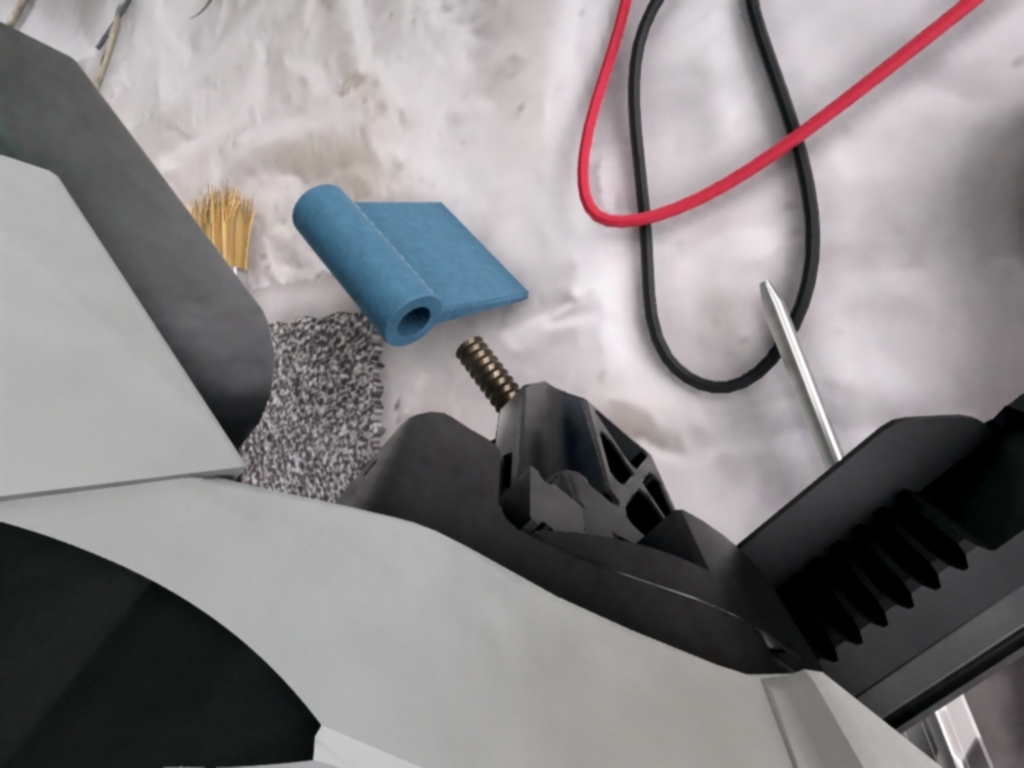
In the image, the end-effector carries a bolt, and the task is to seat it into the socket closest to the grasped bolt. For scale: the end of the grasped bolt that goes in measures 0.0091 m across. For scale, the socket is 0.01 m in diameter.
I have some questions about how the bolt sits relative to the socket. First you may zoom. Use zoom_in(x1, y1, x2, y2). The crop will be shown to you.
zoom_in(360, 270, 530, 440)
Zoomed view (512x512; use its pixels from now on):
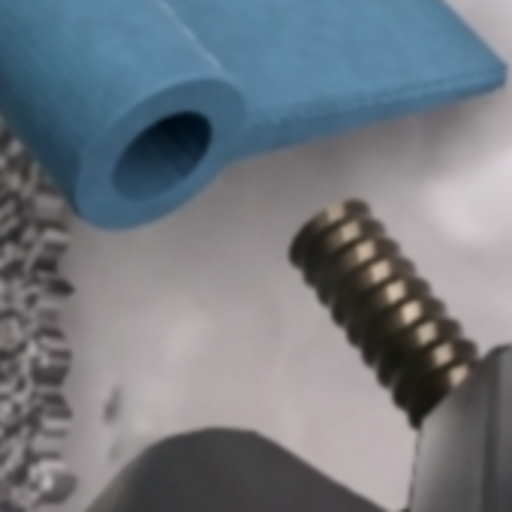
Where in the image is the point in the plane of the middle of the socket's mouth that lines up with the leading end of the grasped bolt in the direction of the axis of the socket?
(240,131)
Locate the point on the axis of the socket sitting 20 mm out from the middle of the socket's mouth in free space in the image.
(299,320)
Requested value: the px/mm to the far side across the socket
6.3
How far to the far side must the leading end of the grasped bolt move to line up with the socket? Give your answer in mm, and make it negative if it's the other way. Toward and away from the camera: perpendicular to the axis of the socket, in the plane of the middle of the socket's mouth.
-5.0
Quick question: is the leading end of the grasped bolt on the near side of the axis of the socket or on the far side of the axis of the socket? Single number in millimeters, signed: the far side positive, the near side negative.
5.0
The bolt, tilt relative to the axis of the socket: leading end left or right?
Right
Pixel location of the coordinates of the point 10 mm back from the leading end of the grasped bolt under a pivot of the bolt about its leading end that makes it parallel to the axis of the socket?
(401,317)
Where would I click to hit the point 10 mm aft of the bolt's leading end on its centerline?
(393,319)
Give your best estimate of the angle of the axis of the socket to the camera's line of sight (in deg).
58°
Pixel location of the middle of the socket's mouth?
(162,156)
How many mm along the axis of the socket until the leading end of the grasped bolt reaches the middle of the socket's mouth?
13.5 mm
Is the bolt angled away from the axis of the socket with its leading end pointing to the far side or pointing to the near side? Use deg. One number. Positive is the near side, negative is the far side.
-5
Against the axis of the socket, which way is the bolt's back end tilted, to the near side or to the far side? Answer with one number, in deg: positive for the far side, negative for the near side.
-5
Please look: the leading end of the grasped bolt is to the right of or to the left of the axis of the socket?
Right
